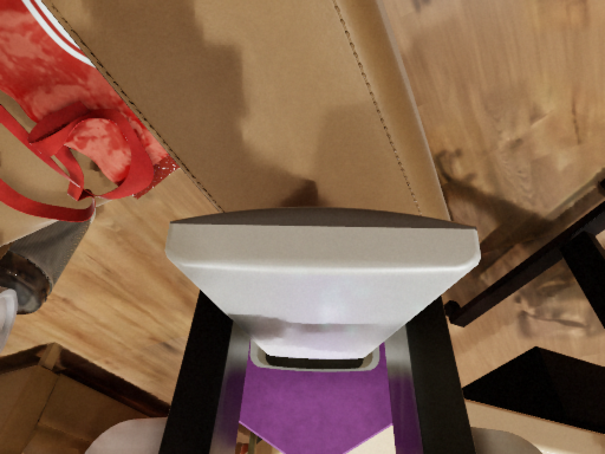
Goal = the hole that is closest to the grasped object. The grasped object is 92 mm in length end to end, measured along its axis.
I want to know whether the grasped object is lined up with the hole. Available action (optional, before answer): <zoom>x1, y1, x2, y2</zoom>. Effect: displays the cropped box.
<zoom>220, 220, 440, 440</zoom>
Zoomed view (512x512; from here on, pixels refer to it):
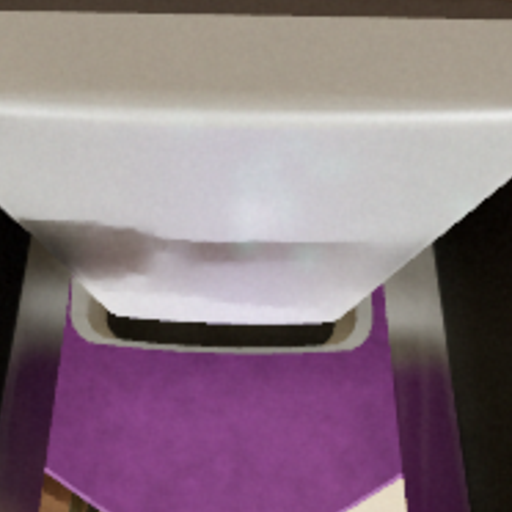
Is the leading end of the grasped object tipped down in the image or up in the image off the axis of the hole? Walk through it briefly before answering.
Leading end at (224, 293)
50 mm back along its center line: (227, 222)
If it were straight, that would be at (228, 255)
The difference has a component of 33.0 px up in the image
At about 12.15 px/mm, that's 33.0 / 12.15 = 2.7 mm
Its back end leans asin(2.7 / 50) = 3° that way, so its leading end points down in the image
Final answer: down
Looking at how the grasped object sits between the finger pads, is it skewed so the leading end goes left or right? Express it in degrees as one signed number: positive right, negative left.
1
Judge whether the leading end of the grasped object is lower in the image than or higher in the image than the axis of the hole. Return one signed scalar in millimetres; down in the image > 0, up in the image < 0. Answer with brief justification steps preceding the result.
Leading end at (224, 293), hole at (220, 299)
Gap along the axis ≈ 5.6 mm
Pushed straight in, it lands at (224, 296)
Its miss has a component of 2.8 px up in the image
Scale that way ≈ 7.49 px/mm
Offset = 2.8 / 7.49 = 0.4 mm
Final answer: -0.4
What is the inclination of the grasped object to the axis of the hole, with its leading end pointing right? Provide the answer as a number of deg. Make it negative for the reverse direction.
0
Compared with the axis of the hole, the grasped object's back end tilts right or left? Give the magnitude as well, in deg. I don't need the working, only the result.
0°
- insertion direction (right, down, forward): [0.03, 0.34, 0.94]
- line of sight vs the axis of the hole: 3°
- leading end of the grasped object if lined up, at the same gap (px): (221, 296)
